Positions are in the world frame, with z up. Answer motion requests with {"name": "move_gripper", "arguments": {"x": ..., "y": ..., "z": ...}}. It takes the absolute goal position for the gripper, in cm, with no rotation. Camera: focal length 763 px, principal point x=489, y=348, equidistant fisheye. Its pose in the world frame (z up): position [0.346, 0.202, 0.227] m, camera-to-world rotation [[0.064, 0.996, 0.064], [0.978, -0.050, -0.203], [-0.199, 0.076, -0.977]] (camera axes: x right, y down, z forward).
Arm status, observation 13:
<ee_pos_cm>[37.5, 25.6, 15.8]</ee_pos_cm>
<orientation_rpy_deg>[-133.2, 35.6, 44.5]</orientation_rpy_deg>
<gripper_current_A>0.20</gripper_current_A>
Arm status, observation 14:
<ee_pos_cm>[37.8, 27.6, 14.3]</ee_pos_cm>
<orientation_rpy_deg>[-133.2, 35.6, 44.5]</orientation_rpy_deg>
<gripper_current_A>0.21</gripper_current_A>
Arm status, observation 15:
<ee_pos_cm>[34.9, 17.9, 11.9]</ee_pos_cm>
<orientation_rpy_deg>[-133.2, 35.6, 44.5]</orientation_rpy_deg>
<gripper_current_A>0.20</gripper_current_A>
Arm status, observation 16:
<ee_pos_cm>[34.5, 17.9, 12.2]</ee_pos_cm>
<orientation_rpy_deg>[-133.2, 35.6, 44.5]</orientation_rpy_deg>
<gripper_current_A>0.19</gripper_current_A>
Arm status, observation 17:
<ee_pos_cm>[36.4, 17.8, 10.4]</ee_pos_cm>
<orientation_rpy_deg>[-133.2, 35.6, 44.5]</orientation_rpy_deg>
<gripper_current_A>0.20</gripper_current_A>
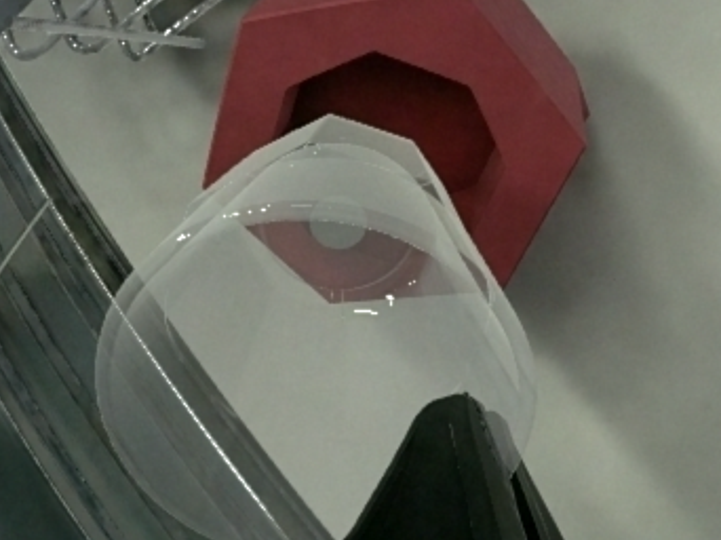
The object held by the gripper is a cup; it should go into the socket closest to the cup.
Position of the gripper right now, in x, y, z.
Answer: [36.4, 17.8, 10.4]
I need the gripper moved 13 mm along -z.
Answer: {"name": "move_gripper", "arguments": {"x": 36.4, "y": 17.8, "z": 9.1}}
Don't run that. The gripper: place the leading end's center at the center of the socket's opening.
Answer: {"name": "move_gripper", "arguments": {"x": 35.2, "y": 18.7, "z": 9.9}}
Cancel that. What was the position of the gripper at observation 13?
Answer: [37.5, 25.6, 15.8]
